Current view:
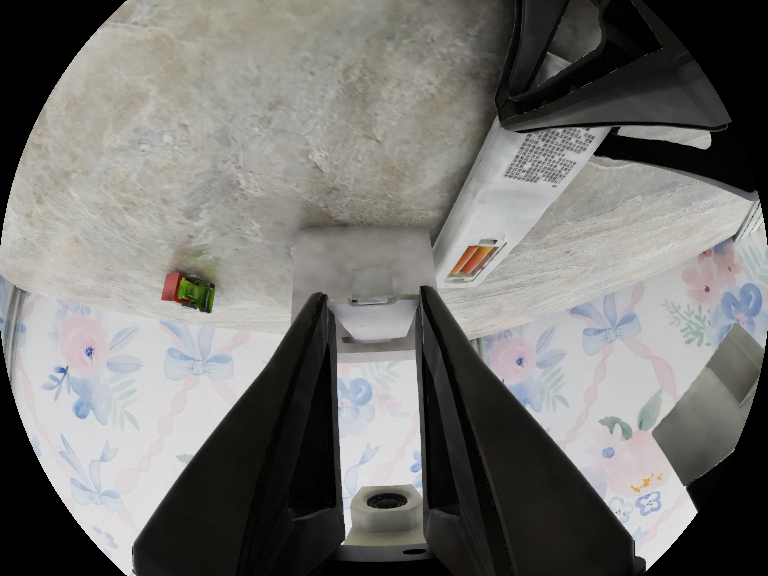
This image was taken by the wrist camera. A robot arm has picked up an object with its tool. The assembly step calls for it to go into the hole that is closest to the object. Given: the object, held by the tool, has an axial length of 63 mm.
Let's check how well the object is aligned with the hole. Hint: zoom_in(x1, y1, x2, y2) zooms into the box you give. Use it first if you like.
zoom_in(310, 260, 430, 380)
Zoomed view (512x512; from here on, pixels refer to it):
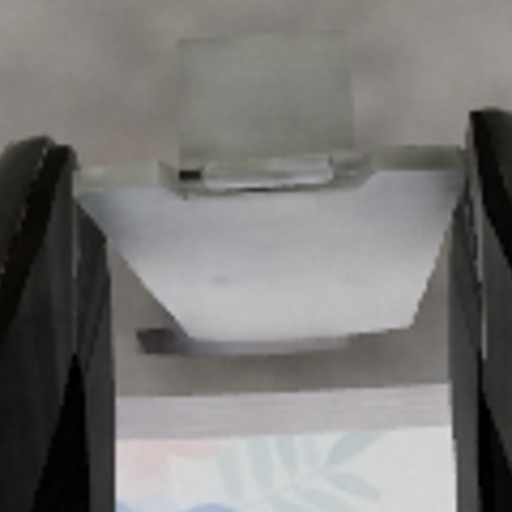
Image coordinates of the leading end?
(300, 327)
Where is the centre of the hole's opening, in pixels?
(241, 339)
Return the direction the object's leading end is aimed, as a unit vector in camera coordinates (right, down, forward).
[0.02, 0.34, 0.94]
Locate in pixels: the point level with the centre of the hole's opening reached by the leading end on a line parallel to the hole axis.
(293, 346)
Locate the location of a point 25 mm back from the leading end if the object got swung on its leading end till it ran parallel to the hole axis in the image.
(318, 278)
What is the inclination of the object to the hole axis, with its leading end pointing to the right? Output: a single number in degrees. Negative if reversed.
5.7
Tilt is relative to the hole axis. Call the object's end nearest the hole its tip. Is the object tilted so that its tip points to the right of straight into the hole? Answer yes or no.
yes
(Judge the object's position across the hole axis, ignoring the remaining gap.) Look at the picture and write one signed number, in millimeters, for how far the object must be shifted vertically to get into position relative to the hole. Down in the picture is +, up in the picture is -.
-0.9 mm
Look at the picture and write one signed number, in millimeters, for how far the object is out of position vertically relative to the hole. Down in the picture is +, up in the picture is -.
+0.9 mm
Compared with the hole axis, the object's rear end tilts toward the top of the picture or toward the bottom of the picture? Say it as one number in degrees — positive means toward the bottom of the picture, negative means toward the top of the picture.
1.1
